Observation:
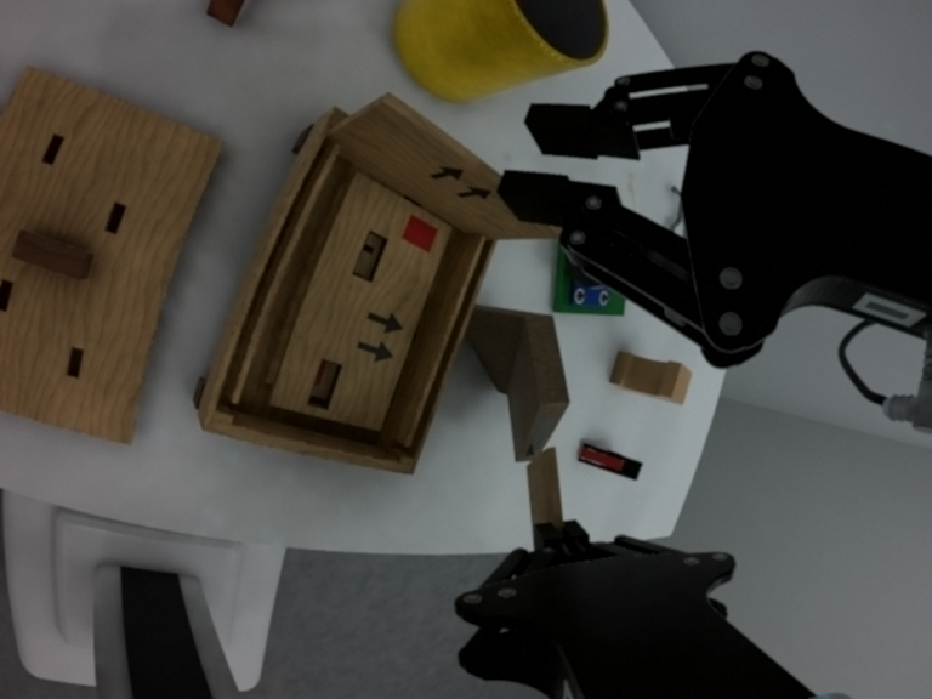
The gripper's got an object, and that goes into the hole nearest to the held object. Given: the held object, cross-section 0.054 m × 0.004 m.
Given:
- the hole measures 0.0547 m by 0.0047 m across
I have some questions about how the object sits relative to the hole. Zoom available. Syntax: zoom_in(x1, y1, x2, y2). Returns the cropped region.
zoom_in(490, 380, 650, 540)
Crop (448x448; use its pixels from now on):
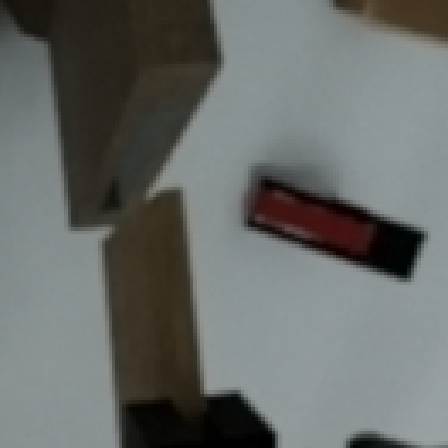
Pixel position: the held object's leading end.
(136, 216)
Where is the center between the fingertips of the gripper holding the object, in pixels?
(174, 441)
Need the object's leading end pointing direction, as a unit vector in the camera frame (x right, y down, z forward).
[-0.06, -0.92, 0.39]
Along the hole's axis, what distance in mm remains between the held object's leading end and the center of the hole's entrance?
9 mm
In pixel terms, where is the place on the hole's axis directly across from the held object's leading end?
(138, 216)
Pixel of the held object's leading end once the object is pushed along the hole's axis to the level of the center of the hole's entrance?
(130, 168)
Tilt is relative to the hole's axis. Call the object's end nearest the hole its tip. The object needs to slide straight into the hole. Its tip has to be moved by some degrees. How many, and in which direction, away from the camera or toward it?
6.7 degrees, away from the camera.
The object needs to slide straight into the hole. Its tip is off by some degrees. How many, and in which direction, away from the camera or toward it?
6.7 degrees, toward the camera.
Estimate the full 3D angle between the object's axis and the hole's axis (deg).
6.9°
